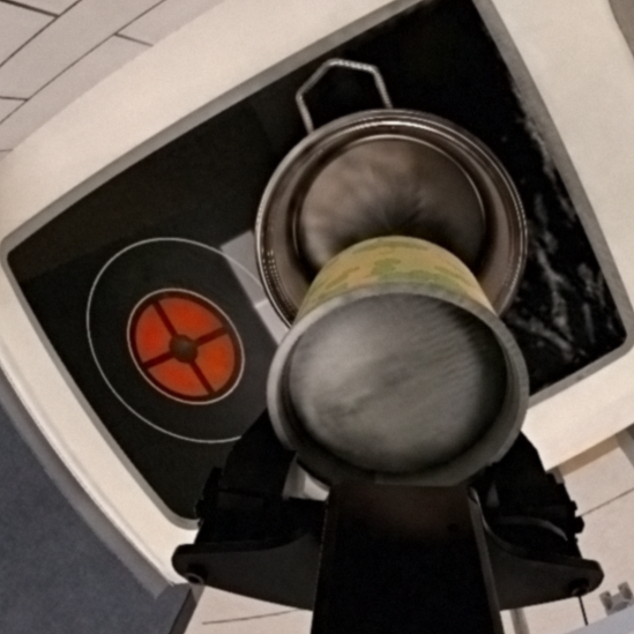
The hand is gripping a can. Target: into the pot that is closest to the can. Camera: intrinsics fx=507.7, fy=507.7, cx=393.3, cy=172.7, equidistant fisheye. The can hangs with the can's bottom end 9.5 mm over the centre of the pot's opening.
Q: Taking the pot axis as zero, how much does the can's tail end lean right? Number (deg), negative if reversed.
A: 0
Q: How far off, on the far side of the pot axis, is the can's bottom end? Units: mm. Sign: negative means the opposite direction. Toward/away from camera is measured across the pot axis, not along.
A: 25.3
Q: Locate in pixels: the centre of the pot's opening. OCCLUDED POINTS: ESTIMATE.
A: [391, 250]
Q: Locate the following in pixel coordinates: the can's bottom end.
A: [395, 326]
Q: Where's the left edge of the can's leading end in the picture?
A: [302, 326]
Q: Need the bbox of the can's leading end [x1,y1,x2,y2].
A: [302, 236, 486, 404]
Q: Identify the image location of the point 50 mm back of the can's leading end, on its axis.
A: [398, 397]
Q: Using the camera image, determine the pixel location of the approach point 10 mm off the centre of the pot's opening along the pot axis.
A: [391, 257]
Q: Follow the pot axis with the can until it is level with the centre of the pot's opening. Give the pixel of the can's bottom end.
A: [394, 316]
